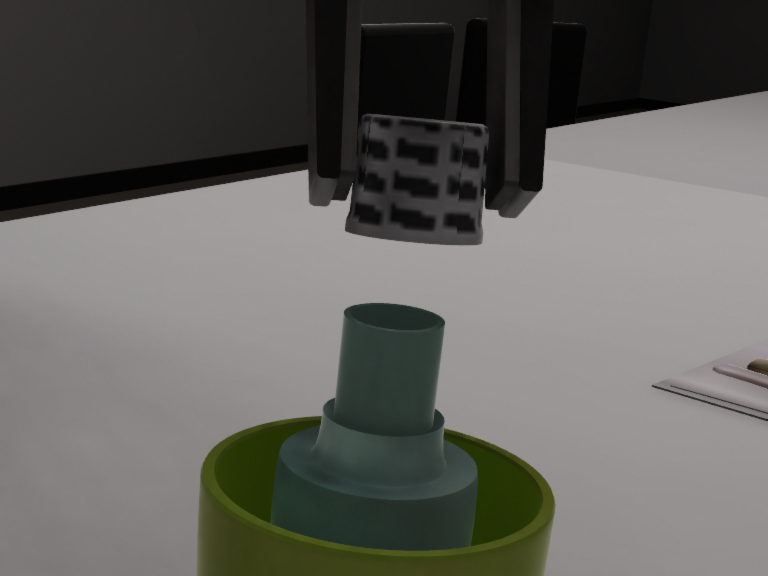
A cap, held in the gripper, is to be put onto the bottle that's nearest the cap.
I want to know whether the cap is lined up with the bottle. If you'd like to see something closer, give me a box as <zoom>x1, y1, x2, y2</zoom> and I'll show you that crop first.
<zoom>290, 100, 580, 390</zoom>
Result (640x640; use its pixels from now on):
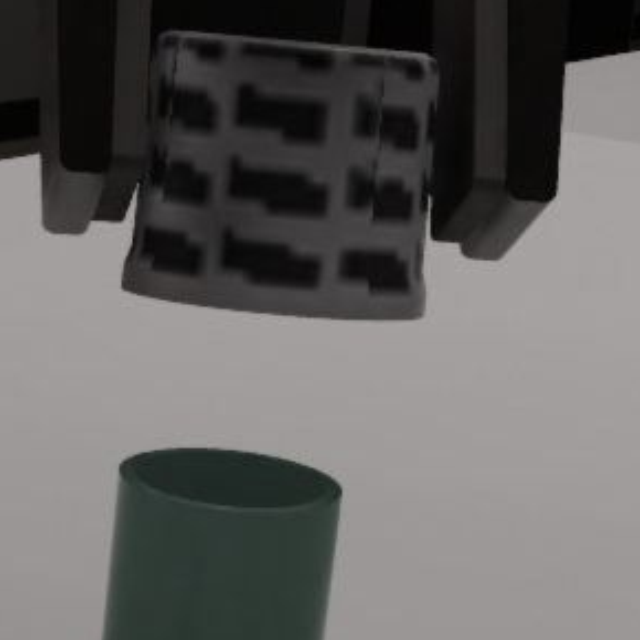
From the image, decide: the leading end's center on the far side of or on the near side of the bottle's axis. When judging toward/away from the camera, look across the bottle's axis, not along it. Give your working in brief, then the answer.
Leading end at (272, 301), bottle at (230, 478)
Gap along the axis ≈ 15.0 mm
Pushed straight on, it lands at (255, 461)
Its miss has a component of 19.2 px to the far side
Scale that way ≈ 2.9 px/mm
Offset = 19.2 / 2.9 = 6.6 mm
So: far side
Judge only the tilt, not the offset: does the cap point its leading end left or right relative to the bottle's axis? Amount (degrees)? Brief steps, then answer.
Leading end at (272, 301)
20 mm back along its center line: (294, 78)
If it were straight, that would be at (296, 80)
The difference has a component of 2.1 px left
At about 11.29 px/mm, that's 2.1 / 11.29 = 0.2 mm
Its upper end leans asin(0.2 / 20) = 1° that way, so its leading end points right
So: 1 degree right
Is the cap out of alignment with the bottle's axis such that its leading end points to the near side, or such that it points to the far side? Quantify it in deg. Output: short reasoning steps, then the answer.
If it were straight, the cap would be seen about 78° from end-on
It's seen about 85° from end-on
Its upper end leans 85 - 78 = 7° to the far side, so its leading end points to the near side
So: 7 degrees to the near side
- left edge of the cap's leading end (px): (121, 286)
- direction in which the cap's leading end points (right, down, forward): [-0.09, 0.99, 0.13]
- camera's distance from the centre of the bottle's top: 25.7 cm
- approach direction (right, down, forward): [-0.10, 0.96, 0.24]
